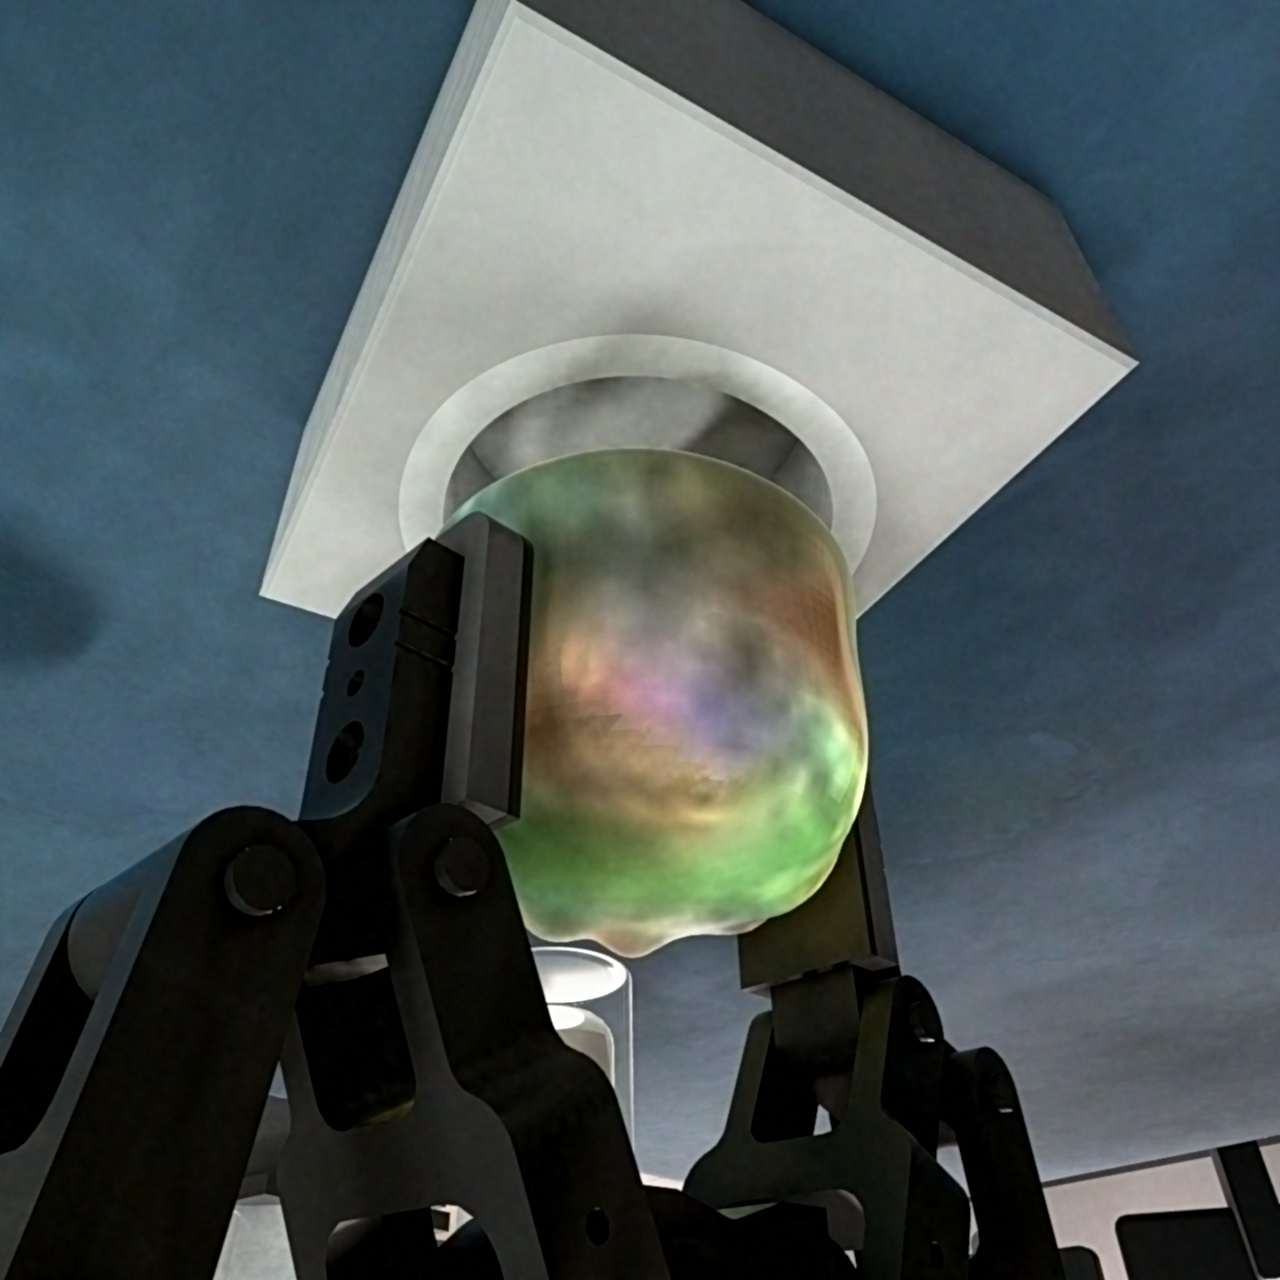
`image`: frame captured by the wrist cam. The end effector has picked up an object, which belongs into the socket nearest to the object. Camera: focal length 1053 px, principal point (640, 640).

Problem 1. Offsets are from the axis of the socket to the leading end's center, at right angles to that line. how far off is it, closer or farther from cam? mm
closer, 6.4 mm

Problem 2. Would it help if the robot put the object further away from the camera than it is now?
Yes
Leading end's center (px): (633, 586)
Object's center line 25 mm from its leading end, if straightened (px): (637, 727)
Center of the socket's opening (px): (638, 532)
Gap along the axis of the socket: 17.6 mm
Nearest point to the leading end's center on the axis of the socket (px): (640, 614)
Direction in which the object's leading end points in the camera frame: [-0.02, -0.82, 0.57]

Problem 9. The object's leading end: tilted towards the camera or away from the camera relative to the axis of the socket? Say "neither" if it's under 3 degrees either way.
Towards

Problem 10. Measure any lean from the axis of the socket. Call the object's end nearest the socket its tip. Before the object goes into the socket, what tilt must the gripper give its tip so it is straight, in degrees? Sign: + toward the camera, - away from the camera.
-4°
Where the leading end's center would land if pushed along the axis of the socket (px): (632, 503)
